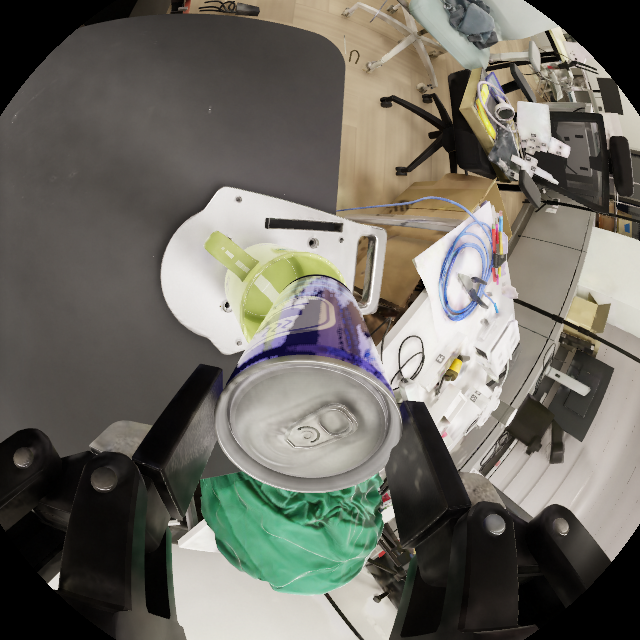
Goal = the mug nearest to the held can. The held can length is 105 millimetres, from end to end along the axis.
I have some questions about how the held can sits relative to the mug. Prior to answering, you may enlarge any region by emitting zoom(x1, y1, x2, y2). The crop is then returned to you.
zoom(180, 110, 570, 500)
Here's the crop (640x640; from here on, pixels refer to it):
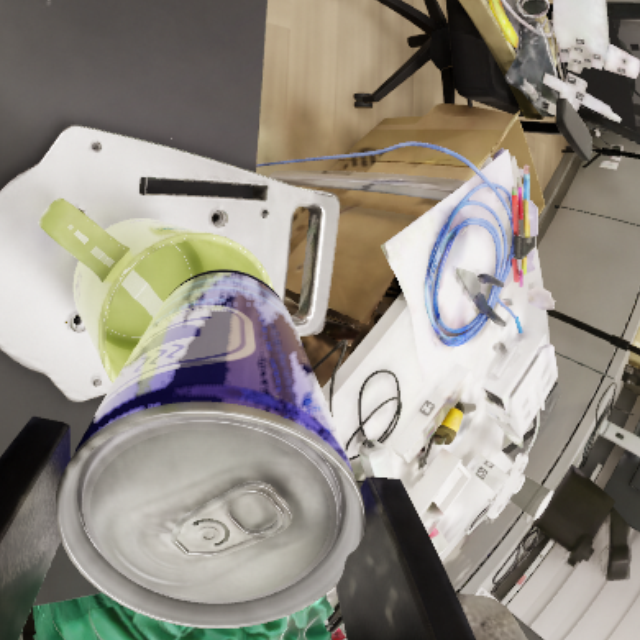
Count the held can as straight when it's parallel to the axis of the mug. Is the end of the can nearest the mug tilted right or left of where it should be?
right
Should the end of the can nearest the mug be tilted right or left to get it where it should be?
left
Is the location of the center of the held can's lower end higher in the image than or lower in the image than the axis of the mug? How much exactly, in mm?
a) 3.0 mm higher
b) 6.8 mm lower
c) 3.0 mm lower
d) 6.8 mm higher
d
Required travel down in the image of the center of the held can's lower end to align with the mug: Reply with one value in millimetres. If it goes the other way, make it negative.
6.8
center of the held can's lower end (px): (223, 336)
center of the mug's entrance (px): (195, 330)
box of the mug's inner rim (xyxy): [105, 240, 272, 411]
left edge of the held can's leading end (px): (156, 337)
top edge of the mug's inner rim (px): (193, 239)
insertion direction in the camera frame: [-0.45, -0.34, 0.83]
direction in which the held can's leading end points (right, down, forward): [0.01, -0.34, 0.94]
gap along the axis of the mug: 27.5 mm
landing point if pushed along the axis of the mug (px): (196, 316)
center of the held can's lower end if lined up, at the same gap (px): (223, 353)
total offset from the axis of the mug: 6.8 mm
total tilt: 27.4 degrees
